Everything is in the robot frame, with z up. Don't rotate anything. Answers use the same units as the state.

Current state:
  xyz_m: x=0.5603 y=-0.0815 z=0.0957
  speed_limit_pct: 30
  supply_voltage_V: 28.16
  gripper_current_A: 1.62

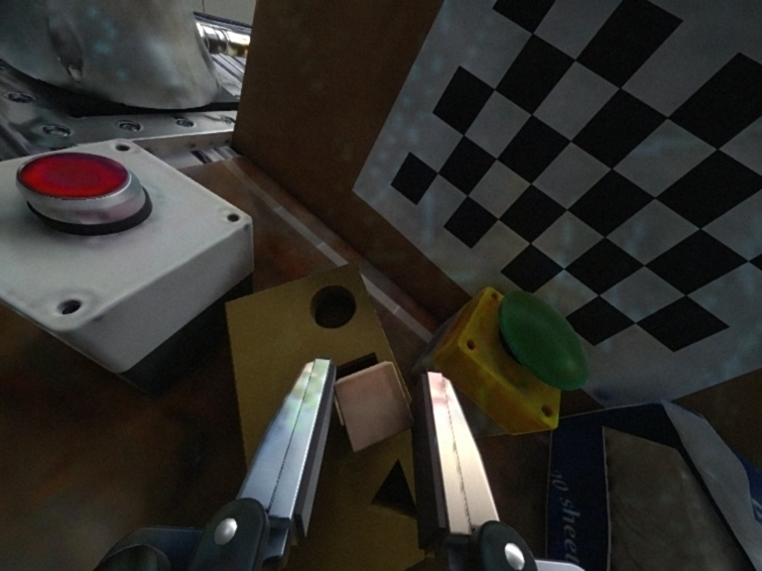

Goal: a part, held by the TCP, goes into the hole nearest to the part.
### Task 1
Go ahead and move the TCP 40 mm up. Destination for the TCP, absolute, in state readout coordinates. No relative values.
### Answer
x=0.5603 y=-0.0815 z=0.1357
